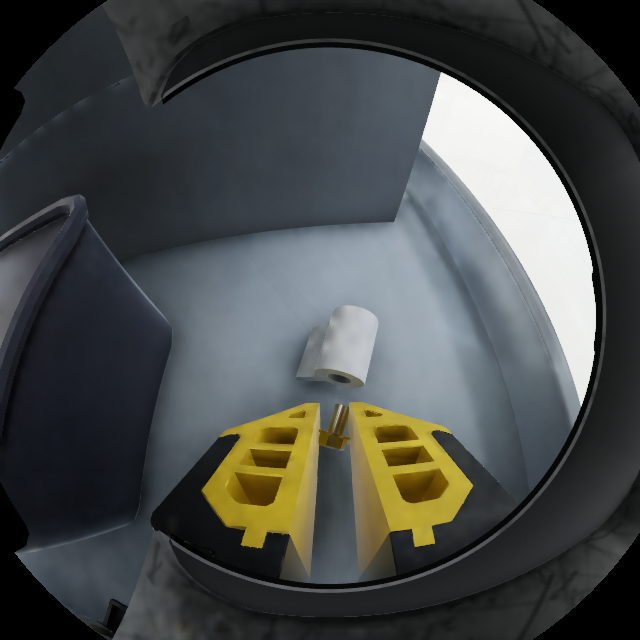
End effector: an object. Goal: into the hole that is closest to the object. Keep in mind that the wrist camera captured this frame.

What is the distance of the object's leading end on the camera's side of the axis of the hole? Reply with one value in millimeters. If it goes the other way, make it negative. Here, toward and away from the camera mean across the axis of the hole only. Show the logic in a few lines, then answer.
Leading end at (342, 405), hole at (339, 378)
Gap along the axis ≈ 9.6 mm
Pushed straight in, it lands at (349, 382)
Its miss has a component of 1.2 px farther from the camera
Scale that way ≈ 0.7 px/mm
Offset = 1.2 / 0.7 = 1.7 mm
=> -1.7
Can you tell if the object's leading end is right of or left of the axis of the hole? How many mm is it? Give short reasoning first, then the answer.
Leading end at (342, 405), hole at (339, 378)
Gap along the axis ≈ 9.6 mm
Pushed straight in, it lands at (349, 382)
Its miss has a component of 10.8 px right
Scale that way ≈ 2.57 px/mm
Offset = 10.8 / 2.57 = 4.2 mm
=> 4.2 mm right
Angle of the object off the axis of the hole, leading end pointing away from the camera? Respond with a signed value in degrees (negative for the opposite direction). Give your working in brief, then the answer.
If it were straight, the object would be seen about 79° from end-on
It's seen about 85° from end-on
Its back end leans 85 - 79 = 6° farther from the camera, so its leading end points closer to the camera
=> -6
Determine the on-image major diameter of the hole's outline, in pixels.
25
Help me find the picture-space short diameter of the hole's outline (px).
7
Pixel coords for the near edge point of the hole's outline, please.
(339, 375)
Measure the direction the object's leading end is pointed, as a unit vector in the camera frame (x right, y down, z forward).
[0.28, -0.88, 0.37]
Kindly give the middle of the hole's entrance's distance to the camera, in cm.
10.3 cm
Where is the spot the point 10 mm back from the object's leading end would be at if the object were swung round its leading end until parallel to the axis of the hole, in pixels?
(335, 430)
